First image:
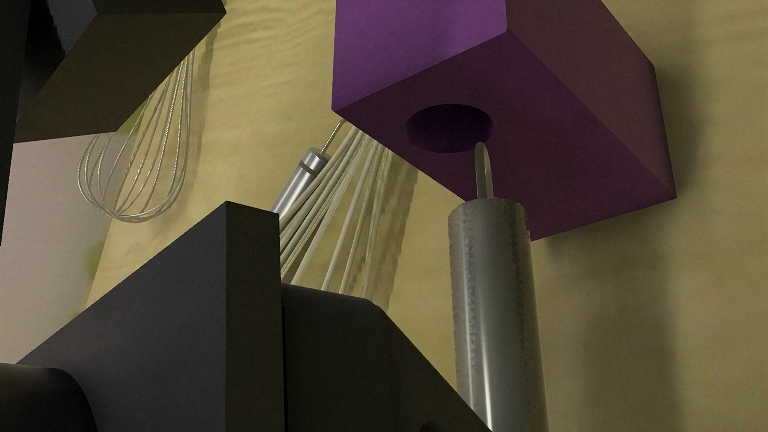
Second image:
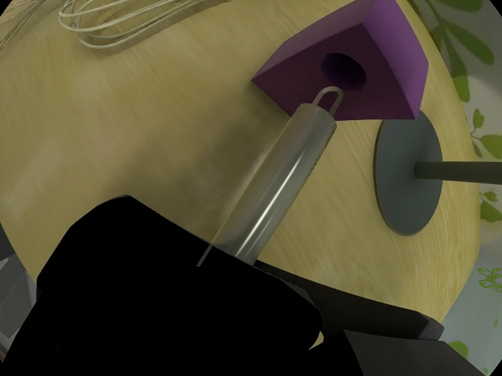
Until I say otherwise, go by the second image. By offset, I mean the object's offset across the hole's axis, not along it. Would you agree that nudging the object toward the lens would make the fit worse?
No
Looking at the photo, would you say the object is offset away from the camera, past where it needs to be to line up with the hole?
Yes
